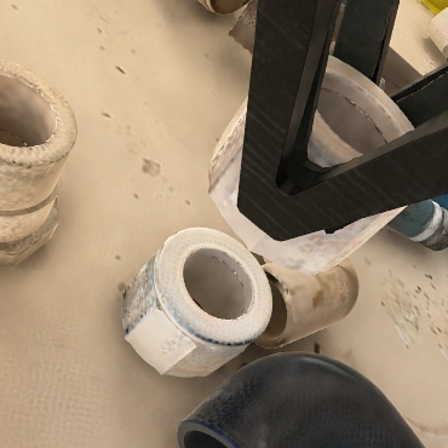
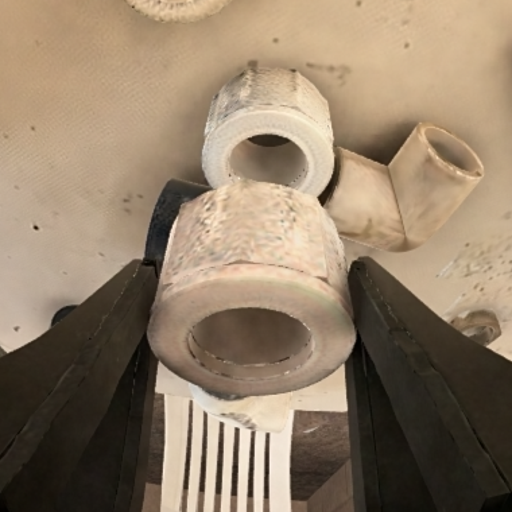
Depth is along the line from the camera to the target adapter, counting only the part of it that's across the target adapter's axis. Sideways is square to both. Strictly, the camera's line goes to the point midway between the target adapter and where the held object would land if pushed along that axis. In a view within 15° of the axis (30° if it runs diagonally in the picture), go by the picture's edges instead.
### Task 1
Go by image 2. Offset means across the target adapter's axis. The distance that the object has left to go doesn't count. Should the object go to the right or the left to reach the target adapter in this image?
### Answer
The right
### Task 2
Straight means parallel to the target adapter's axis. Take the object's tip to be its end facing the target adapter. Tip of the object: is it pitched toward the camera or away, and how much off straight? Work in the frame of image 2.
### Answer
Away, 4°
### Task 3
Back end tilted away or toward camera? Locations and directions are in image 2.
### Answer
toward
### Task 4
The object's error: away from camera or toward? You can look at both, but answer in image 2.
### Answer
Toward the camera.
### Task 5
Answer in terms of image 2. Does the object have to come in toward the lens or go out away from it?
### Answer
out
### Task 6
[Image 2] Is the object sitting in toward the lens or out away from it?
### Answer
in
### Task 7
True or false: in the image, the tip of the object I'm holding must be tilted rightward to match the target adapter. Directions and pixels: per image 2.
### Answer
True
